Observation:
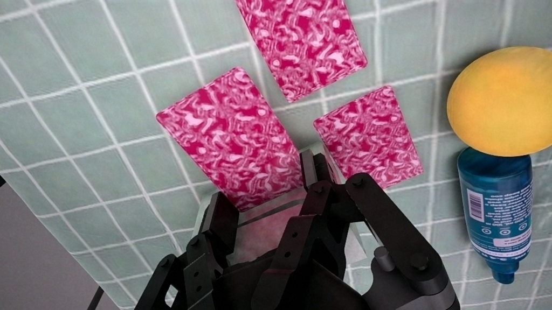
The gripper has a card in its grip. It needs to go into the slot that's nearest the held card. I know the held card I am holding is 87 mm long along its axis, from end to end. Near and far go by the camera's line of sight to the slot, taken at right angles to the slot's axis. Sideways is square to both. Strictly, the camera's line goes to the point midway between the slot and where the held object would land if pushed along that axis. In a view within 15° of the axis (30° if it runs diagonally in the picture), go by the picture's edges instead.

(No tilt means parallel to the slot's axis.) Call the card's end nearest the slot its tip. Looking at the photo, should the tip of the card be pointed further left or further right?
It should be pointed further left.

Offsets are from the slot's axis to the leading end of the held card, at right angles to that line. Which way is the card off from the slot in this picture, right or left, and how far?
Right, 14.8 mm

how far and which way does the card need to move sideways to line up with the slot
14.8 mm left

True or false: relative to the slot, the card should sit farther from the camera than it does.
False

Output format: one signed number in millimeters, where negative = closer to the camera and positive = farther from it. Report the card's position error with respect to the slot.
5.2

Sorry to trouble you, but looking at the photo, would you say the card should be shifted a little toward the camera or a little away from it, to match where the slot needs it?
toward

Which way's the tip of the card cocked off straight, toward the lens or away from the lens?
Away

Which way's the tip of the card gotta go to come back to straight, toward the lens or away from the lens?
Toward
